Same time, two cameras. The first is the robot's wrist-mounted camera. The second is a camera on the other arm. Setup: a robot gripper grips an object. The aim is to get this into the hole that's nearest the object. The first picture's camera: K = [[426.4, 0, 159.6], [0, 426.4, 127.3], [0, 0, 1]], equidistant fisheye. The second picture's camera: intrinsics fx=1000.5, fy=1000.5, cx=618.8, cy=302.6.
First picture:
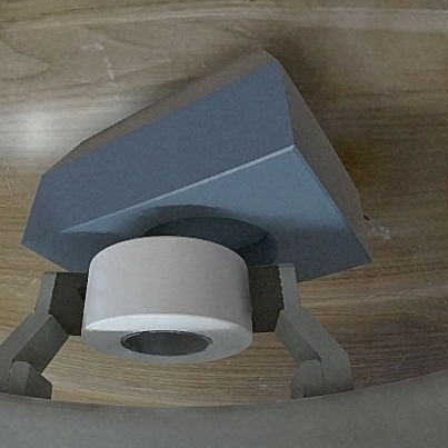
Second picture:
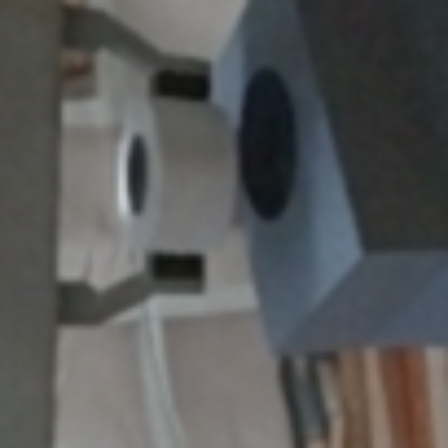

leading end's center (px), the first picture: (168, 275)
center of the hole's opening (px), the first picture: (207, 254)
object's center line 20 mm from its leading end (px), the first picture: (167, 330)
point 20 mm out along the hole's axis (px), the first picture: (205, 303)
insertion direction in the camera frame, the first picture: [0.09, -0.72, 0.69]
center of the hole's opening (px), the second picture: (266, 145)
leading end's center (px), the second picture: (212, 179)
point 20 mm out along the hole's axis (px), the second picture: (208, 142)
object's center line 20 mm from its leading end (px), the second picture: (152, 174)
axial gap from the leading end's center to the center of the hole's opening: 15 mm
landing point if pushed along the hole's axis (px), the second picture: (253, 179)
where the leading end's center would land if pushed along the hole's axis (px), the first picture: (171, 237)
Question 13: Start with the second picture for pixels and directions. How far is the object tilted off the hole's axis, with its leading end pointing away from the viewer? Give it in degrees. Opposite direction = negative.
-1.4
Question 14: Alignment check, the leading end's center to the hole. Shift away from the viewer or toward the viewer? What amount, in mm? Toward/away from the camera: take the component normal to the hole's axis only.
toward, 13 mm
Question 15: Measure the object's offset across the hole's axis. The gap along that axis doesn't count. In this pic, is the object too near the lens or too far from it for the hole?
Too far
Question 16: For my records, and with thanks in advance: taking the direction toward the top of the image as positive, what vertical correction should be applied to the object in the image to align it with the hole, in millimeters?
+12 mm
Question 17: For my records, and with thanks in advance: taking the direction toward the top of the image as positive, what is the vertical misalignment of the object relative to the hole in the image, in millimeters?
-12 mm
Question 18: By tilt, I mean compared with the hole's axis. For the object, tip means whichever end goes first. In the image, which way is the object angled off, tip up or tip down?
Tip down
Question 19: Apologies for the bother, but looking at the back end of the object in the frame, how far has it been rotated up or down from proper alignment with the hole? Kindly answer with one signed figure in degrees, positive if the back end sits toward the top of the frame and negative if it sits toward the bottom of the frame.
+3.3°
